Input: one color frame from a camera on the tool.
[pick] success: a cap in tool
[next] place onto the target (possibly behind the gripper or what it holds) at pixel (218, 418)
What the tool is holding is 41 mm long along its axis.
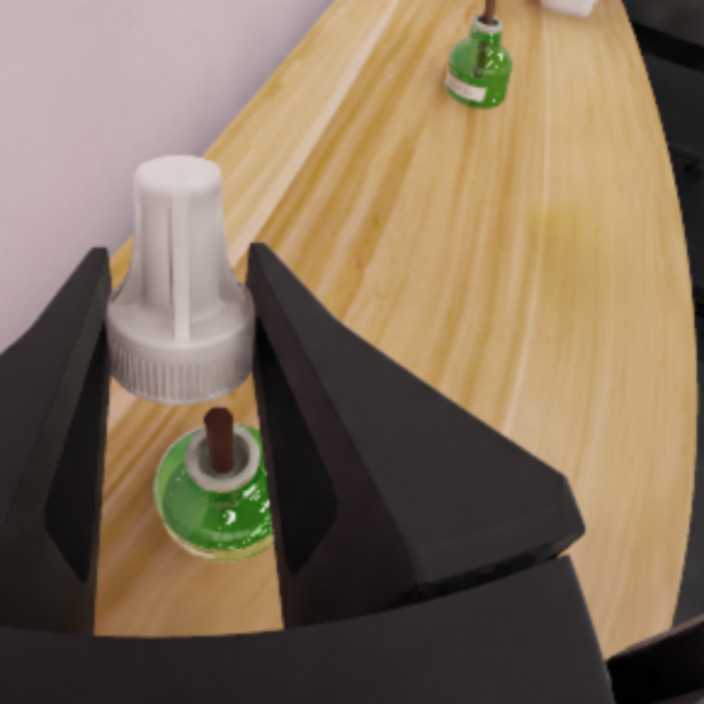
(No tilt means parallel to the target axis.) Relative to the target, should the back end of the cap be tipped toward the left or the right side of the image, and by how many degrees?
Toward the left side, 6 degrees
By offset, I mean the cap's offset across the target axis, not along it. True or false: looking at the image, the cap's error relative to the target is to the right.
False
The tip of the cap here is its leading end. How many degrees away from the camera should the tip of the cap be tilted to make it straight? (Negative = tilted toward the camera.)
20°
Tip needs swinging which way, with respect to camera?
Away from the camera.
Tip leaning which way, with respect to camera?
Toward the camera.
